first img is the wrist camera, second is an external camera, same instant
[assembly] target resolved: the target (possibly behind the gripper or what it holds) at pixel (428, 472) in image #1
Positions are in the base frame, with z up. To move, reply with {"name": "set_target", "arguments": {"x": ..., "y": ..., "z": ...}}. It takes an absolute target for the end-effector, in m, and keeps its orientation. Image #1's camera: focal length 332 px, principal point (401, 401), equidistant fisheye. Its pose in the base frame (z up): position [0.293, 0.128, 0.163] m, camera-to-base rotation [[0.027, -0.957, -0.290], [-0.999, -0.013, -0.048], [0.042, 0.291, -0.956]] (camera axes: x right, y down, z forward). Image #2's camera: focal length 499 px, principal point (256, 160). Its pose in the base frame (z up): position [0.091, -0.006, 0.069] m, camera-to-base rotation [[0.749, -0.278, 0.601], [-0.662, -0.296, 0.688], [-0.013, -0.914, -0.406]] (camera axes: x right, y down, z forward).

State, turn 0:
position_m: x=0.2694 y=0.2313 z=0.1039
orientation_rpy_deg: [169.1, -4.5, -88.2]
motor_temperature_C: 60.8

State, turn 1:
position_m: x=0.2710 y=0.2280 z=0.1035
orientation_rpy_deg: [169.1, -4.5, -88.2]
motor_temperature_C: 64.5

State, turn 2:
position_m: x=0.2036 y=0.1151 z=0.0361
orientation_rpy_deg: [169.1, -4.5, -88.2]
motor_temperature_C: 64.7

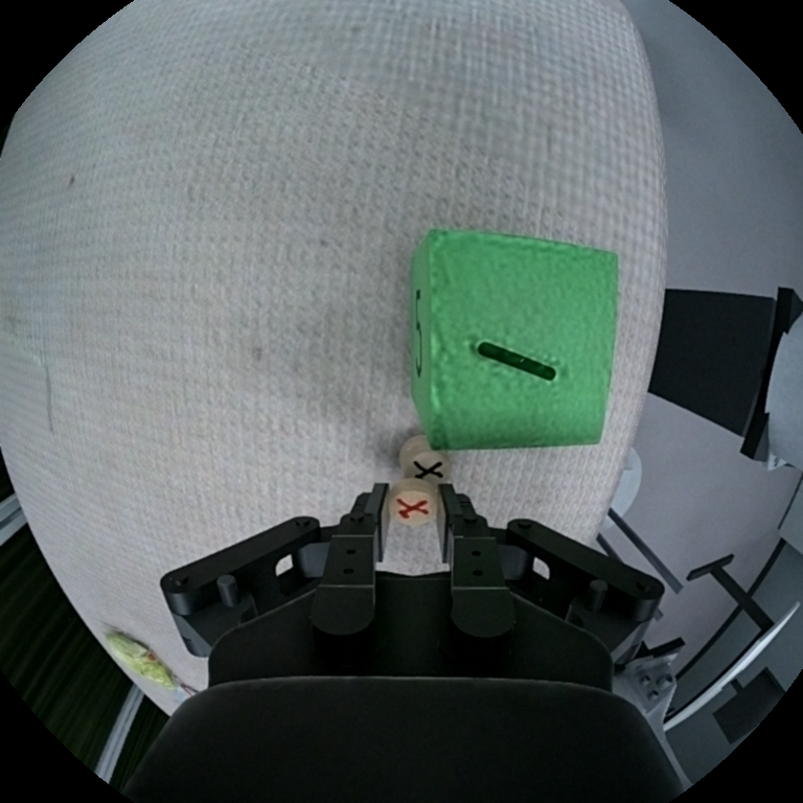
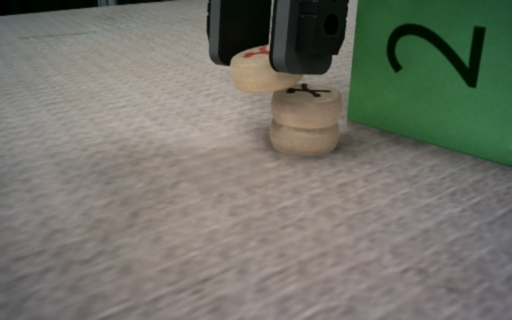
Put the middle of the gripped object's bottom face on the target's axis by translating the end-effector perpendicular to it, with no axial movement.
{"name": "set_target", "arguments": {"x": 0.2144, "y": 0.1079, "z": 0.0361}}
